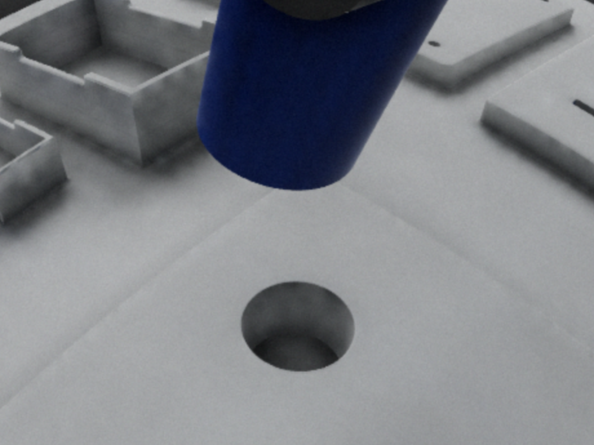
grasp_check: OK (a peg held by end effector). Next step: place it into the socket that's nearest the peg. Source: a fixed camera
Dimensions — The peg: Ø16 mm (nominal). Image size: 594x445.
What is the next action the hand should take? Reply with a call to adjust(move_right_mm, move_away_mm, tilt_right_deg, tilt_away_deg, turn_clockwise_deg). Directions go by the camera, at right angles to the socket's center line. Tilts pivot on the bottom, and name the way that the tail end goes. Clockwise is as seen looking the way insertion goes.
adjust(3.7, 4.1, -13, 10, 0)
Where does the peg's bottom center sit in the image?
(278, 132)
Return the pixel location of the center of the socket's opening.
(298, 323)
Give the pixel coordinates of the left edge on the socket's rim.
(241, 320)
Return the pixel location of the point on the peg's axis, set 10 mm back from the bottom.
(306, 57)
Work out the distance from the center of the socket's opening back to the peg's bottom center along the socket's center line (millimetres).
36.9 mm
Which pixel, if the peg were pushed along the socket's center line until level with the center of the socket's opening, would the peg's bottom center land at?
(271, 344)
